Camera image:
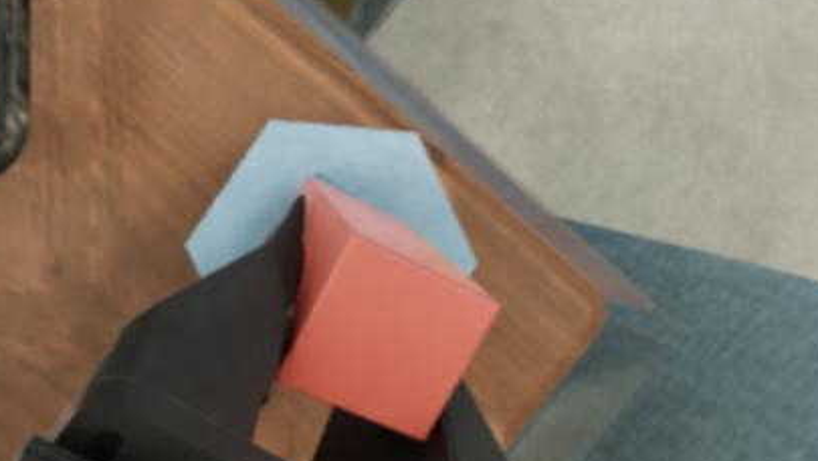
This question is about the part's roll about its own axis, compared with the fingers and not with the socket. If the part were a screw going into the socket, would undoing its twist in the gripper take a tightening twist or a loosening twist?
It would take a tightening twist of 8 degrees.
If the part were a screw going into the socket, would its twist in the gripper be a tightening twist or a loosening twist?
It would be a loosening twist of 8 degrees.
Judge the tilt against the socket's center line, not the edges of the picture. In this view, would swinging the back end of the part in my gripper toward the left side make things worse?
No
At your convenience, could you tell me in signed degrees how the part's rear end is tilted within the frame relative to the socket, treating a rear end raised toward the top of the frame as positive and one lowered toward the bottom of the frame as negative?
-11°
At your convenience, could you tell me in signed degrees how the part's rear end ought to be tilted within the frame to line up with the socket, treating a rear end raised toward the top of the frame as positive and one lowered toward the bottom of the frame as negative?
+11°
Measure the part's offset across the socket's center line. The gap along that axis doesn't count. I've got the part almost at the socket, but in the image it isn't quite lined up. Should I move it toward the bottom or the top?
bottom
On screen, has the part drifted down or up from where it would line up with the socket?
Up
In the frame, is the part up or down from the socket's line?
It's up from the line in the frame.
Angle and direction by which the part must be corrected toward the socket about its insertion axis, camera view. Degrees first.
8° clockwise
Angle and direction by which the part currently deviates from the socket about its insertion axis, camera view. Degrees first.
8° counterclockwise
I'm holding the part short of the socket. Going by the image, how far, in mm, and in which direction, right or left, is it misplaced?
1.4 mm, left
